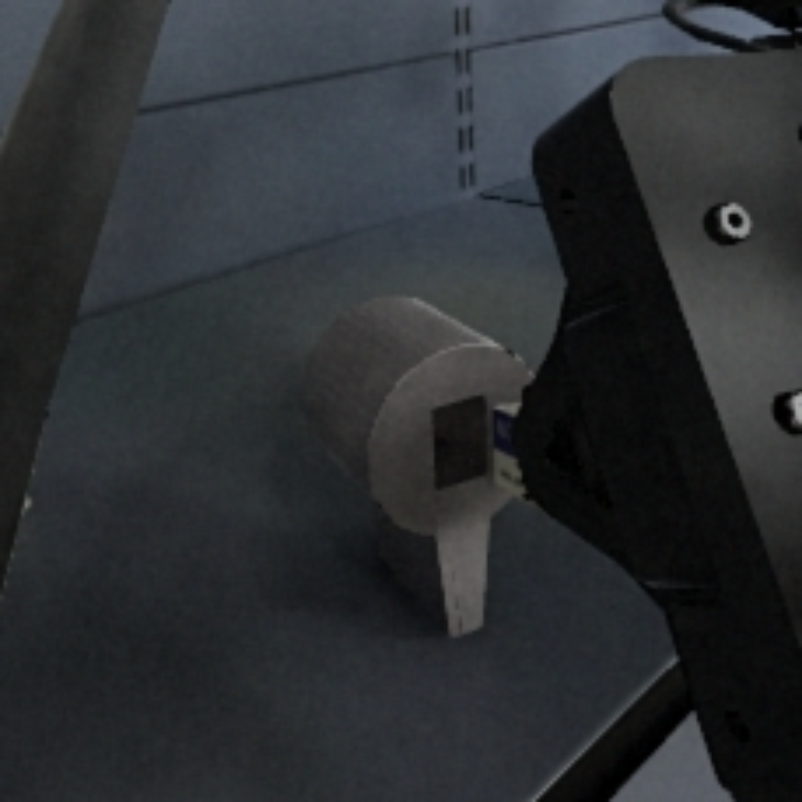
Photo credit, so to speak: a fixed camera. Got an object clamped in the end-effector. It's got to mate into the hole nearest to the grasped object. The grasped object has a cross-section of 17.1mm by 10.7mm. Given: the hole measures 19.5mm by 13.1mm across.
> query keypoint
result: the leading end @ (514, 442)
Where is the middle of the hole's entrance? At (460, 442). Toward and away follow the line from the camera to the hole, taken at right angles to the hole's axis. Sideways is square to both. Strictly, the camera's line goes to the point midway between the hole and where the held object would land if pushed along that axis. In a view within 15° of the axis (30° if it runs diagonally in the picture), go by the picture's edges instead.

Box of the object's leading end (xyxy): [491, 398, 536, 485]
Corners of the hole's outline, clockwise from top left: (431, 408), (485, 393), (487, 474), (435, 491)
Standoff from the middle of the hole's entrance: 4.2 mm
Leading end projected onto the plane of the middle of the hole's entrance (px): (502, 433)
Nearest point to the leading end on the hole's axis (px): (472, 451)
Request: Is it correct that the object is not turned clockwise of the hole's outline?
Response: No
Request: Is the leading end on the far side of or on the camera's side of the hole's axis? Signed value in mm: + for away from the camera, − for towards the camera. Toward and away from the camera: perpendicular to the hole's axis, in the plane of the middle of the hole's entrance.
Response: 8.0
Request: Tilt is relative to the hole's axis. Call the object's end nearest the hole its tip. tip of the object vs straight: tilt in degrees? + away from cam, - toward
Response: +7°
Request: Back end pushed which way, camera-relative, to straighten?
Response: Away from the camera.
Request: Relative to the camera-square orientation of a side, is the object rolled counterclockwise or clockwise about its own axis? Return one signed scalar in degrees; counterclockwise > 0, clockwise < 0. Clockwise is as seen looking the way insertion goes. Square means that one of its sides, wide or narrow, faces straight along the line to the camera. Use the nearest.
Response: 30
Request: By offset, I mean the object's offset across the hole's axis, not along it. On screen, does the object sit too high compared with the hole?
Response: Yes
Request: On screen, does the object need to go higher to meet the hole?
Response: No
